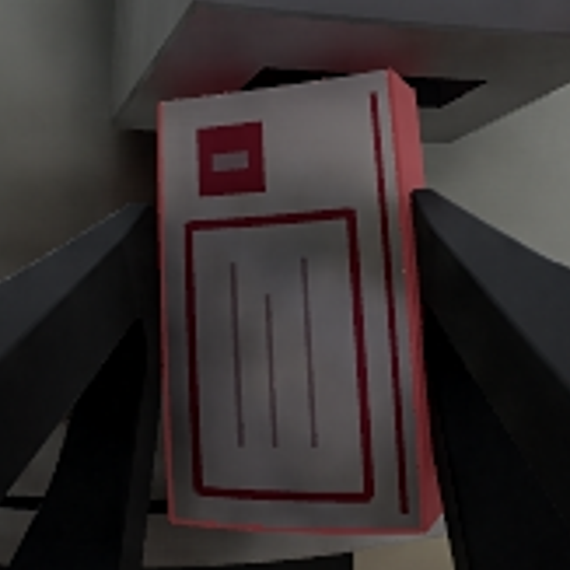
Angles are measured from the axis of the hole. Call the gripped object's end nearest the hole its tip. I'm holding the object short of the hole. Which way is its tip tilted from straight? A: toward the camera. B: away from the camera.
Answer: A
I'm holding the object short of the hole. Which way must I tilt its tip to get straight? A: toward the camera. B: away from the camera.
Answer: B
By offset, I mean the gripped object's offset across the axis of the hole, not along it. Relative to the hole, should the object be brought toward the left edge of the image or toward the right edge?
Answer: It should be brought toward the right edge.
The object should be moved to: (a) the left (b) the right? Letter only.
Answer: b
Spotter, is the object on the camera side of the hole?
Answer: Yes
